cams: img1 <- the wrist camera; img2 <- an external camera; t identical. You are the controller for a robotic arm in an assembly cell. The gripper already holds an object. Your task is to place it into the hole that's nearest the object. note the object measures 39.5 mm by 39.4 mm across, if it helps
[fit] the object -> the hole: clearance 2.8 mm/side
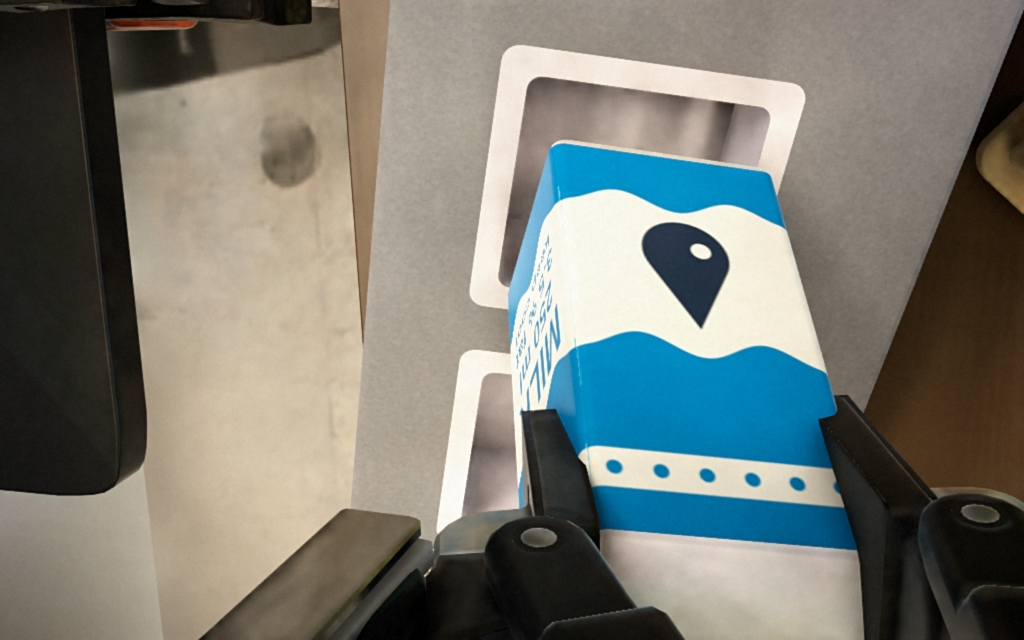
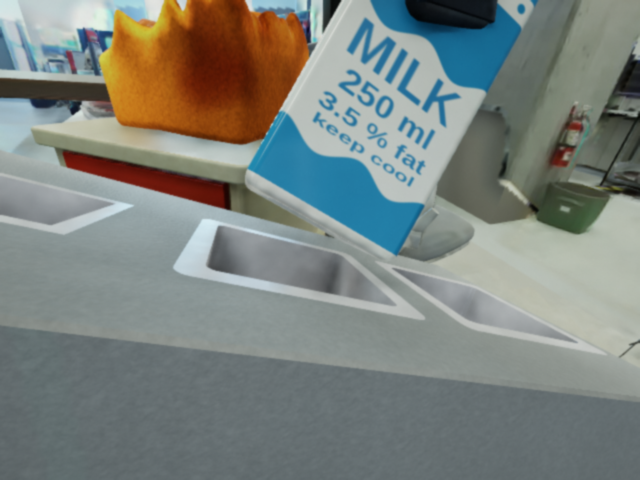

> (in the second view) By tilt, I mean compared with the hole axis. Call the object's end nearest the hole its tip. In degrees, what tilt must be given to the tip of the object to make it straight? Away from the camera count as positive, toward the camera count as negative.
+9°
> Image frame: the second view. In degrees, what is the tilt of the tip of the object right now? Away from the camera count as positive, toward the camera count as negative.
-9°
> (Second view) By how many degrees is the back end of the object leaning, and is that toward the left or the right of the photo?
12°, toward the right.
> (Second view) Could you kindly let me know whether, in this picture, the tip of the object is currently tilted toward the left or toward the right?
The tip is tilted toward the left.
